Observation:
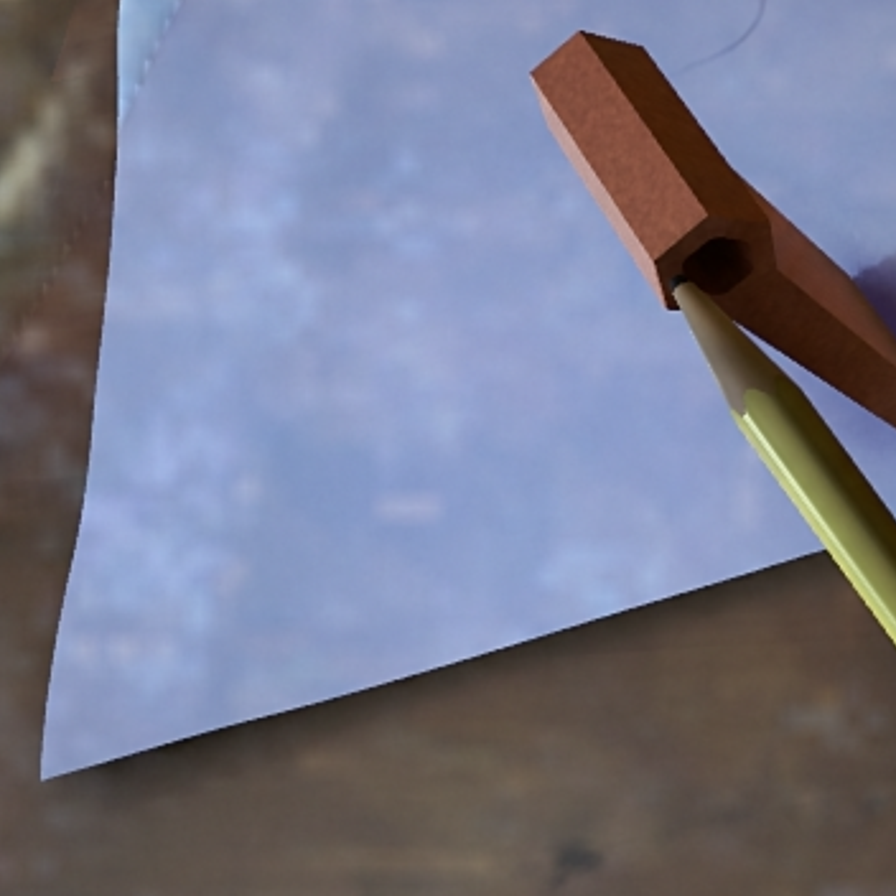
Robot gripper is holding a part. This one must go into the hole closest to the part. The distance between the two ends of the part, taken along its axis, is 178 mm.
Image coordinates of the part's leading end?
x=674, y=276
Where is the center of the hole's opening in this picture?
x=718, y=266
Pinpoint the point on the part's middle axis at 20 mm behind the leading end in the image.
x=785, y=428
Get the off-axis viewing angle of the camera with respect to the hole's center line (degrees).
47
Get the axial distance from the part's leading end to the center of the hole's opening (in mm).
1.5
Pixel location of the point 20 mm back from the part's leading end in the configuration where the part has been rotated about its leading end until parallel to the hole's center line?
x=762, y=409
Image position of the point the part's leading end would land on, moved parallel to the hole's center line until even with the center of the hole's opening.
x=668, y=267
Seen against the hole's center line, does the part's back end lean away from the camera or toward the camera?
away
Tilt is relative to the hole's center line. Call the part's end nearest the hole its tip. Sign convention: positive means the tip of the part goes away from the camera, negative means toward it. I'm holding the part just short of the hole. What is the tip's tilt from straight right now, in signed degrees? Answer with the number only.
-19
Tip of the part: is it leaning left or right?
Left.
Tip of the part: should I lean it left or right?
Right.
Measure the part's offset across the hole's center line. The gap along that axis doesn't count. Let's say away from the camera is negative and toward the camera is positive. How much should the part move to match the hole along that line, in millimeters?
-3.5 mm
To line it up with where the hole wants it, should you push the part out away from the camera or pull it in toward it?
Push out
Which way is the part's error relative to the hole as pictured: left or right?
Left
